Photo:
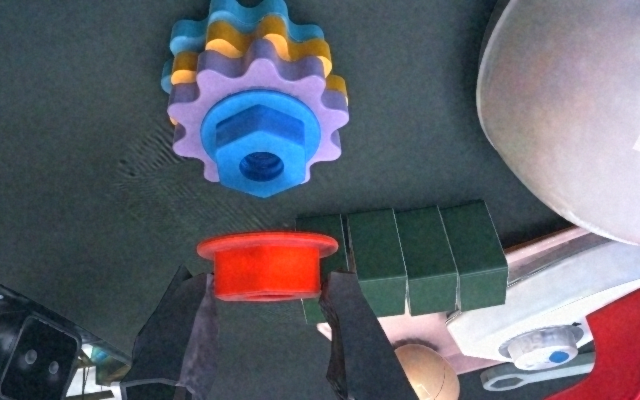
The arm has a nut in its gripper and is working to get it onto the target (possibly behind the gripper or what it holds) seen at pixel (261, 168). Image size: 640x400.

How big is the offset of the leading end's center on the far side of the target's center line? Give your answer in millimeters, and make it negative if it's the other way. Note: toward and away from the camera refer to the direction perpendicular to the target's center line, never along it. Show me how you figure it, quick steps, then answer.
Leading end at (268, 244), target at (261, 168)
Gap along the axis ≈ 23.9 mm
Pushed straight on, it lands at (266, 172)
Its miss has a component of 4.7 px to the far side
Scale that way ≈ 2.44 px/mm
Offset = 4.7 / 2.44 = 1.9 mm
=> 1.9
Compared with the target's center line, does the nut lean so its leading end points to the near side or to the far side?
Near side
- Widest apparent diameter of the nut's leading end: 141 px
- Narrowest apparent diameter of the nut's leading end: 26 px
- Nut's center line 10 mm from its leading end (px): (269, 284)
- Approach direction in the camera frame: [-0.08, -0.78, 0.62]
